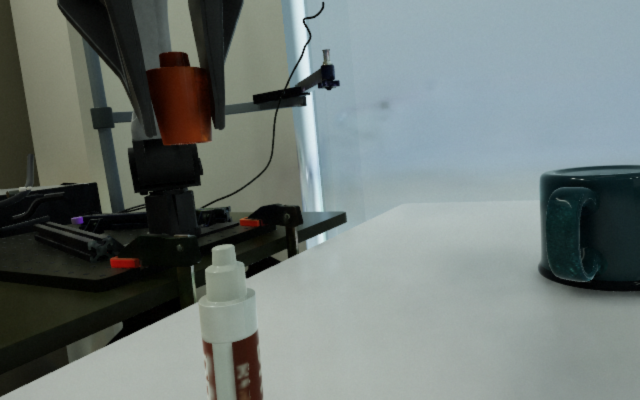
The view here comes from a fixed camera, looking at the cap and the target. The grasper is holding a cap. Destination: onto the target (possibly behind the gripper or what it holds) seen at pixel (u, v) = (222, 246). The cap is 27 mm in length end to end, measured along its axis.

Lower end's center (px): [188, 143]
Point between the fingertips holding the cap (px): [188, 119]
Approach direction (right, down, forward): [0.09, 0.99, 0.12]
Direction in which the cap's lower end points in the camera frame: [0.08, 0.99, 0.12]
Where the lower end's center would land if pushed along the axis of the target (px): [200, 242]
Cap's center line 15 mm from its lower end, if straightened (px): [181, 94]
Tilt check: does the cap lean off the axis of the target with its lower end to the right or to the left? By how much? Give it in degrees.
1 degree left
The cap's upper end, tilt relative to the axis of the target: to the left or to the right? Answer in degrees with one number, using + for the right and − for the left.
1
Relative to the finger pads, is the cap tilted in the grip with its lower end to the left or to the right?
Left
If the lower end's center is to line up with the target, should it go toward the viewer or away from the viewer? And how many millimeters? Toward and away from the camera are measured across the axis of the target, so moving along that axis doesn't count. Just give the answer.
12 mm toward
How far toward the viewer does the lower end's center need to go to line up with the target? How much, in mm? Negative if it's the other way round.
12
